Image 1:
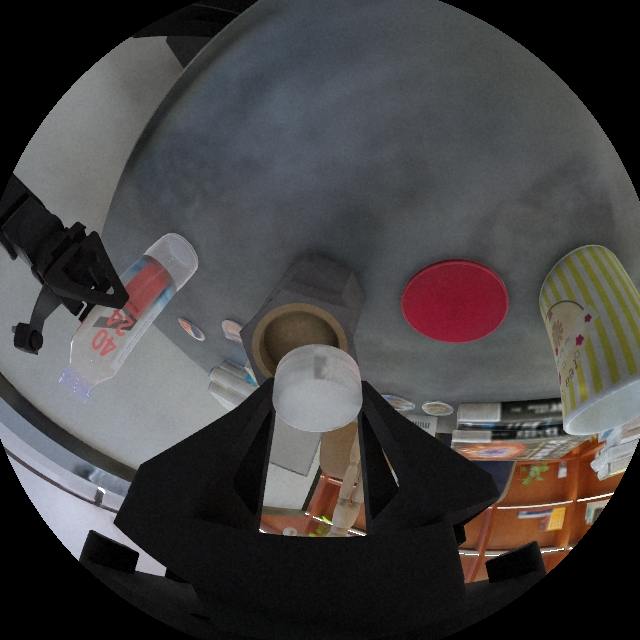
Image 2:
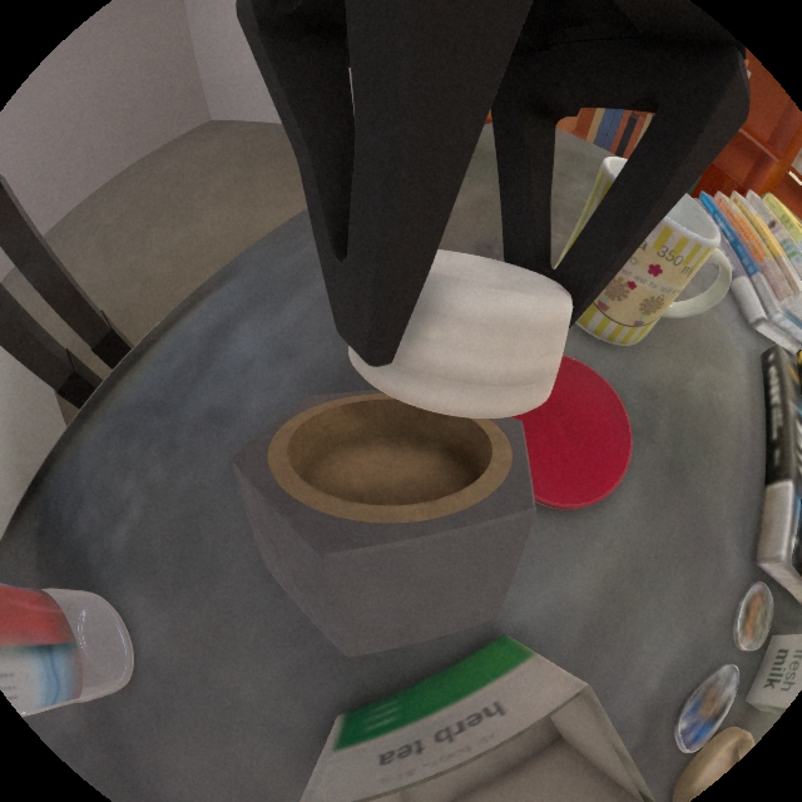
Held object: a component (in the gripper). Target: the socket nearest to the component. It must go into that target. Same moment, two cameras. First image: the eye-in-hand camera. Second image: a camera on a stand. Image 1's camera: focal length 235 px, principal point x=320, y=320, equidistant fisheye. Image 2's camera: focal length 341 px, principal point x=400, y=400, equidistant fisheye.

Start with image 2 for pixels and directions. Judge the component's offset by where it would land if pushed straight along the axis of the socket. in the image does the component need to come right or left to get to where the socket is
left
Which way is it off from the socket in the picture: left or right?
Right
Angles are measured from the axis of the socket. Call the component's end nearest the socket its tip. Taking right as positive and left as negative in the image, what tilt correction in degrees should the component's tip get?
6°
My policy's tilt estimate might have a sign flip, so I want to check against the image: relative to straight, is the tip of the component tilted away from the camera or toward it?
The tip is tilted away from the camera.
